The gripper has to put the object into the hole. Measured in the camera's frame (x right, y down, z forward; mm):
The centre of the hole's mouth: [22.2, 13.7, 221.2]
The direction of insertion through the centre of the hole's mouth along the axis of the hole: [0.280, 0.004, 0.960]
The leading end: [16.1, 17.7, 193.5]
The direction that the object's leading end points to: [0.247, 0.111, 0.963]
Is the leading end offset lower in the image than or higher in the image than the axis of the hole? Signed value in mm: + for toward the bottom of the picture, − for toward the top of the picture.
4

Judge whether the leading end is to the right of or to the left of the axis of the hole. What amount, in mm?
Right, 2 mm

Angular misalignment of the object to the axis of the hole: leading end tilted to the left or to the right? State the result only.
Left

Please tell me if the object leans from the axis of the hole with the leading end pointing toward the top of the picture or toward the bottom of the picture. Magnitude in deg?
Down, 6°
